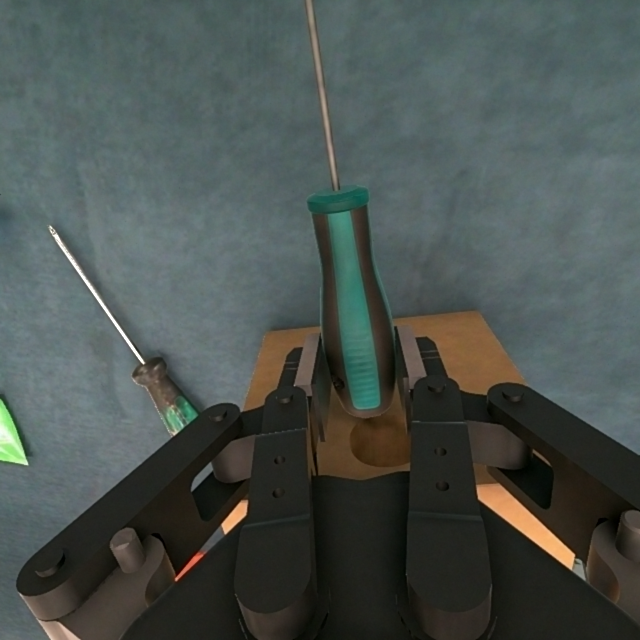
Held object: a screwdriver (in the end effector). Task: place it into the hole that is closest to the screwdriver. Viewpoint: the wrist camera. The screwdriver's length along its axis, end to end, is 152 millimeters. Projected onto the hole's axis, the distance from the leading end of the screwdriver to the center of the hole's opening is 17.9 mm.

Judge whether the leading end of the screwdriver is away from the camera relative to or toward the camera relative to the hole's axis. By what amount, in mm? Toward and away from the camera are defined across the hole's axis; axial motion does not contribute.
toward, 1 mm
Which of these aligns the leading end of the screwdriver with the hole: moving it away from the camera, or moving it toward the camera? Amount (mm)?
away, 1 mm
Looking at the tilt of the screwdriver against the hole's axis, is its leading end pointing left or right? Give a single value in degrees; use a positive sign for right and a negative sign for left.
2
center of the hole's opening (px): [385, 439]
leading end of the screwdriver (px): [368, 406]
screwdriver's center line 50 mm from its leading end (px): [350, 286]
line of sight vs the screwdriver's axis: 51°
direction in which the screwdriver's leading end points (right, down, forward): [0.17, 0.88, 0.45]
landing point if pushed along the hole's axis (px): [371, 441]
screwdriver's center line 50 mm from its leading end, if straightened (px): [356, 285]
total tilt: 2°
